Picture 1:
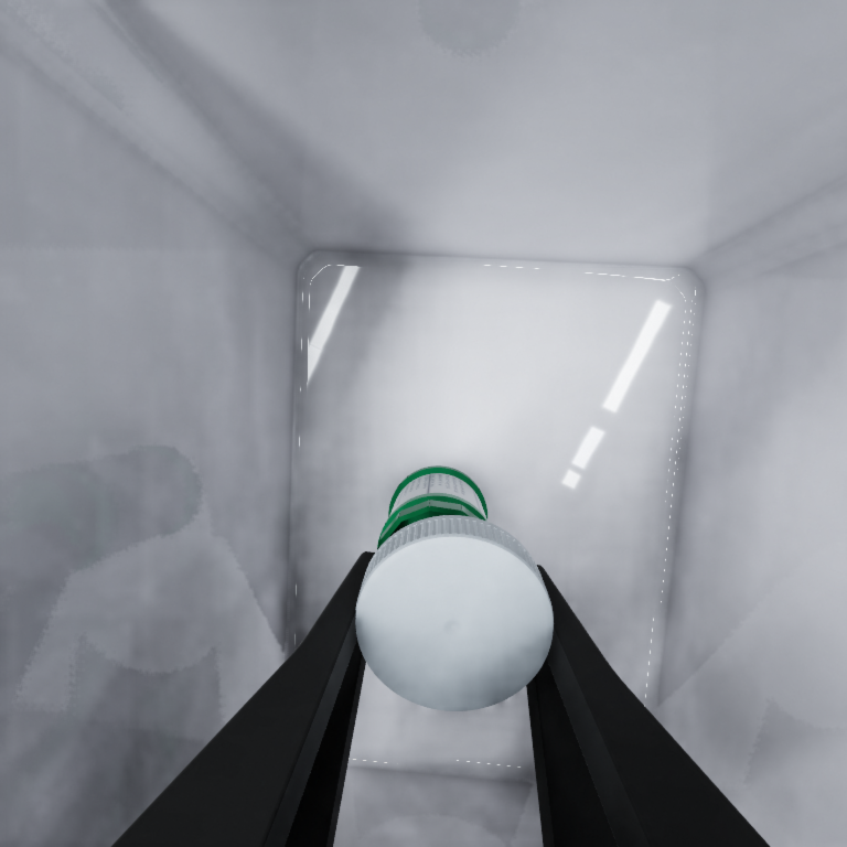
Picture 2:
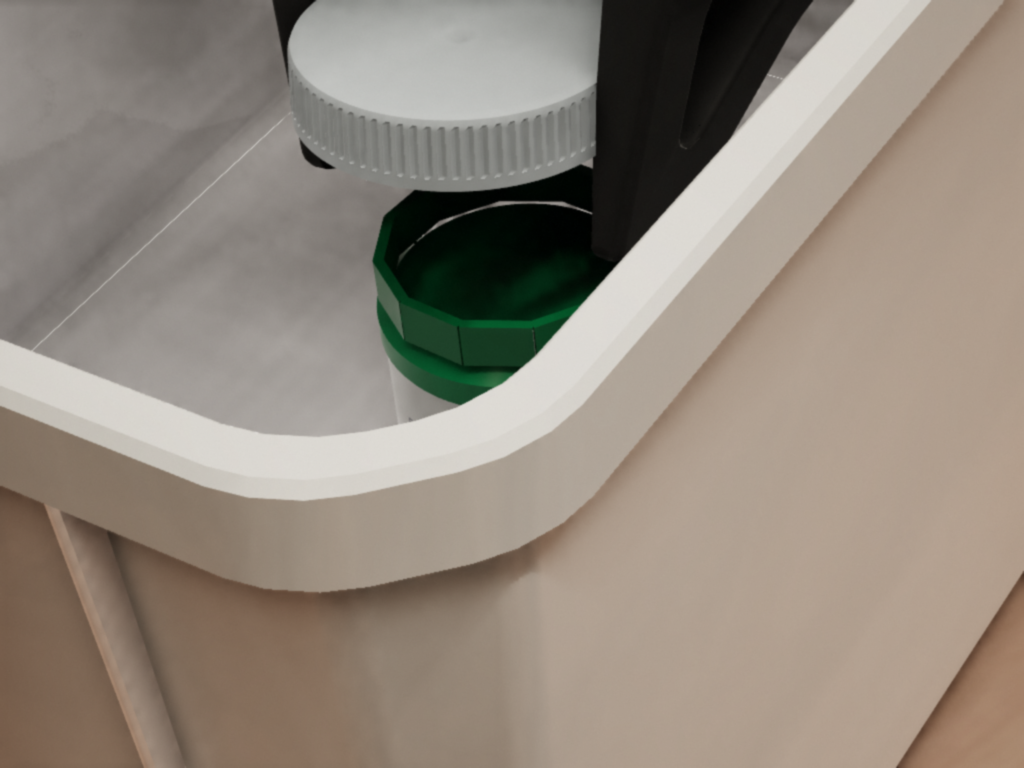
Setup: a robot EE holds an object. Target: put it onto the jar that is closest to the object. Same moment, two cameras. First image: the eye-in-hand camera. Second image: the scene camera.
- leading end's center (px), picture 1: (452, 600)
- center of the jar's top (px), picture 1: (436, 567)
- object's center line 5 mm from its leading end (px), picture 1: (452, 615)
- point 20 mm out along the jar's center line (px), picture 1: (436, 605)
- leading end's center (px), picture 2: (462, 102)
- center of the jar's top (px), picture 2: (512, 239)
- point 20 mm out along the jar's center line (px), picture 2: (498, 108)
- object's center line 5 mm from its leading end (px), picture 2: (460, 65)
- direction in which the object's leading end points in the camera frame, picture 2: [0.03, 0.81, 0.58]
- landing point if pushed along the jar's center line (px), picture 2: (478, 242)
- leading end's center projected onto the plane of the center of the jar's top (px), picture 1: (449, 560)
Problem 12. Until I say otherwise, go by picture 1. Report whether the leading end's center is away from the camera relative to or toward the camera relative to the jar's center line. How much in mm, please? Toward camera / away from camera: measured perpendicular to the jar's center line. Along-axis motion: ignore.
toward, 2.0 mm
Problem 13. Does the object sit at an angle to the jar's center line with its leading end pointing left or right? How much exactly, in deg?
0°
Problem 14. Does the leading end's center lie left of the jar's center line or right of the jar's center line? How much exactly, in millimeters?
right, 3.7 mm
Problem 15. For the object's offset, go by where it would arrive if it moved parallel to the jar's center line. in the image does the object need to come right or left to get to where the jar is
left
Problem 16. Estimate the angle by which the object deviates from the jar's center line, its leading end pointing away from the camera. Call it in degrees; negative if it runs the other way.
-6
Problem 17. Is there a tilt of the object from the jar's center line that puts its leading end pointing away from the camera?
no
